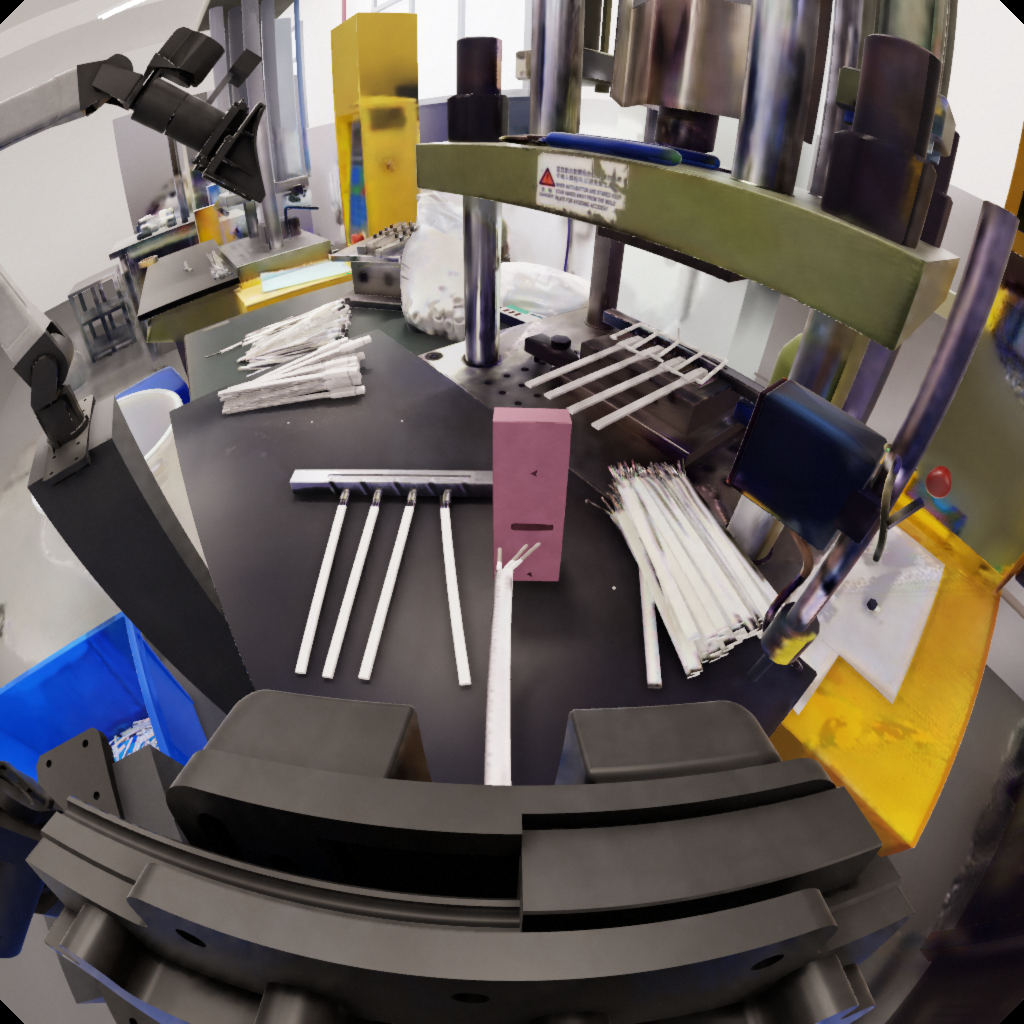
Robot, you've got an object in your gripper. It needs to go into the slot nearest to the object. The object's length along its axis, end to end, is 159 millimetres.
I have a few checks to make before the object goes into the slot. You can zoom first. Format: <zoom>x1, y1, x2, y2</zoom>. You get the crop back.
<zoom>390, 440, 620, 670</zoom>
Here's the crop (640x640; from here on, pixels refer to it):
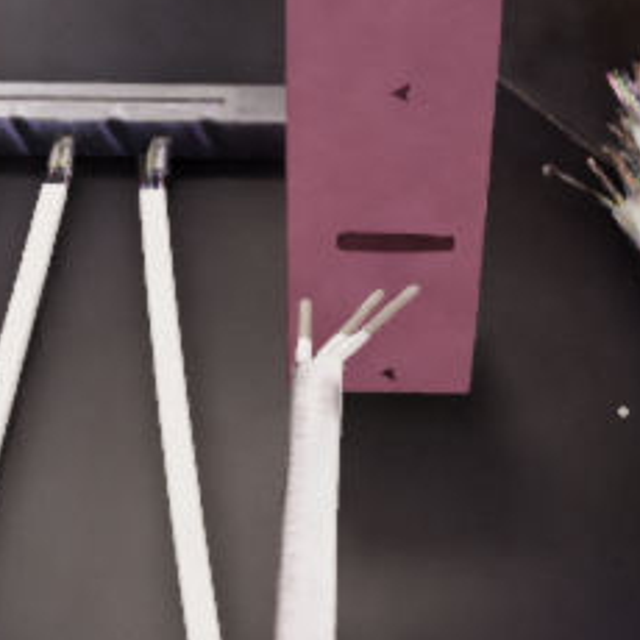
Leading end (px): (359, 296)
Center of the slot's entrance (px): (396, 242)
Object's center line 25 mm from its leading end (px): (361, 377)
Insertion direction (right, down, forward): [0.01, -0.52, 0.85]
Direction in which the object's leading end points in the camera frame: [0.00, -0.52, 0.85]
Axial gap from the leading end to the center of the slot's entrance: 31.0 mm
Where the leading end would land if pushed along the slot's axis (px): (360, 211)

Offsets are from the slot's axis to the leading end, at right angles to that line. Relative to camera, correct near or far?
Far

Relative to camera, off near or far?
Near

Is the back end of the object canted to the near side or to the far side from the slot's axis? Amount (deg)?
0°
